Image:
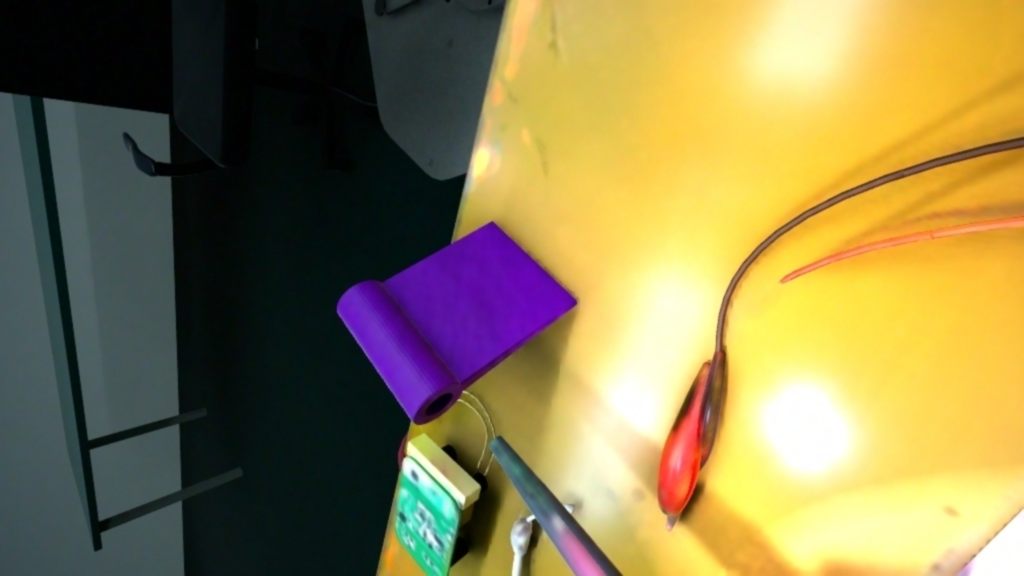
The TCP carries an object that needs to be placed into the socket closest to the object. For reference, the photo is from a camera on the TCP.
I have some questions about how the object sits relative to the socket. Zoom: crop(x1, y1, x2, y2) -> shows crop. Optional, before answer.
crop(390, 360, 560, 530)
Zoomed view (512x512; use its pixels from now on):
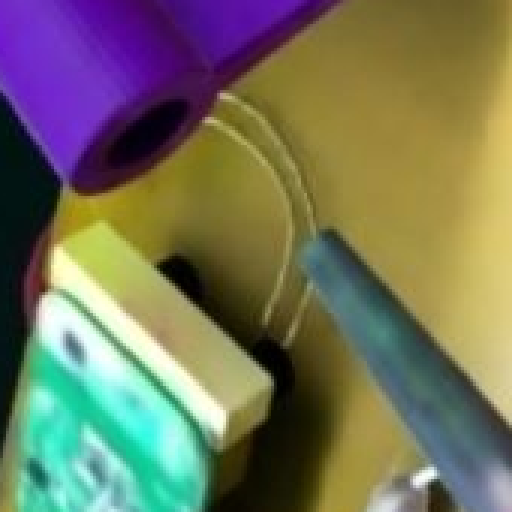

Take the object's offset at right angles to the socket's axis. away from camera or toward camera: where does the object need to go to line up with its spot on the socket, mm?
toward camera, 3.2 mm

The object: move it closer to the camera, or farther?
Closer

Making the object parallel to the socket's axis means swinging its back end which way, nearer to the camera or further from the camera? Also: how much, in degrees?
Further, 6 degrees
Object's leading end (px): x=316, y=244
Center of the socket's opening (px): x=147, y=134
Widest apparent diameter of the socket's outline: 102 px
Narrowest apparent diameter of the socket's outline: 35 px
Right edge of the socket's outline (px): x=188, y=101
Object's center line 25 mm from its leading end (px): x=468, y=442
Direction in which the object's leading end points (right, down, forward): [-0.61, -0.59, 0.53]
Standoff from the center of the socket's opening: 0.0206 m
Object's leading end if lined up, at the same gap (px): x=258, y=284
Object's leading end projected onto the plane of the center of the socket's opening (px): x=205, y=101
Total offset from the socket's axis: 0.0078 m
